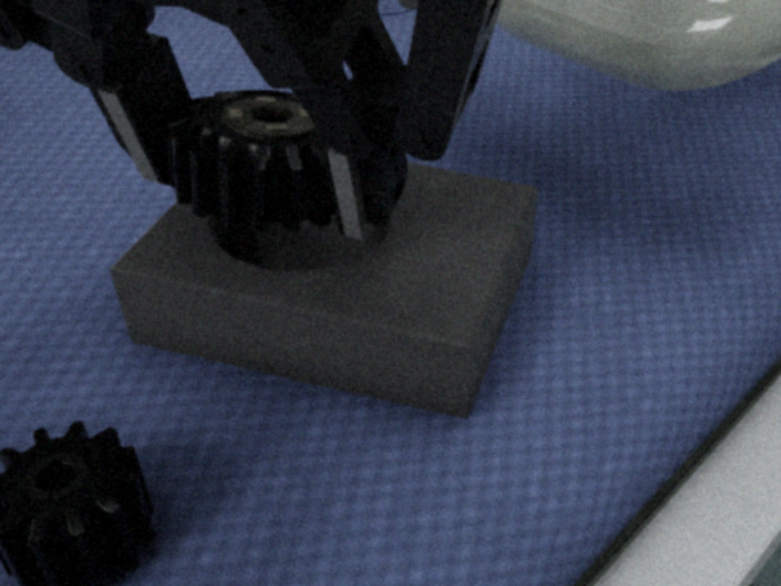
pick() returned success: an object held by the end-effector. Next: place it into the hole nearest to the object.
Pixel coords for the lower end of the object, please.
(270, 188)
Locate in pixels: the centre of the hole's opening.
(303, 213)
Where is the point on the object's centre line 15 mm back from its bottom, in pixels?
(271, 139)
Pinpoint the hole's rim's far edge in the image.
(296, 165)
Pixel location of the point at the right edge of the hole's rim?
(394, 205)
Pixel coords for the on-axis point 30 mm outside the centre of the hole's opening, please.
(293, 123)
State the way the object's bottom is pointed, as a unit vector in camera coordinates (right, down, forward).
[-0.18, 0.83, 0.54]
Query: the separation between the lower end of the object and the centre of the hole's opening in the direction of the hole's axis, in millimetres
10
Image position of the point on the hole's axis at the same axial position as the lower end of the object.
(300, 184)
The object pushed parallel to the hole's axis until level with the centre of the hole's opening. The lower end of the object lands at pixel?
(274, 218)
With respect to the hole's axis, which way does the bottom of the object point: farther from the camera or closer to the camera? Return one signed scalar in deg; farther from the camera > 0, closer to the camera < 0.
-6
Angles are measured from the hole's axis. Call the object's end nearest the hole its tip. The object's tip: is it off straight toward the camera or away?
Toward, by 6°.
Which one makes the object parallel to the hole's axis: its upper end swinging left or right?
Left
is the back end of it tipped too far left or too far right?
right
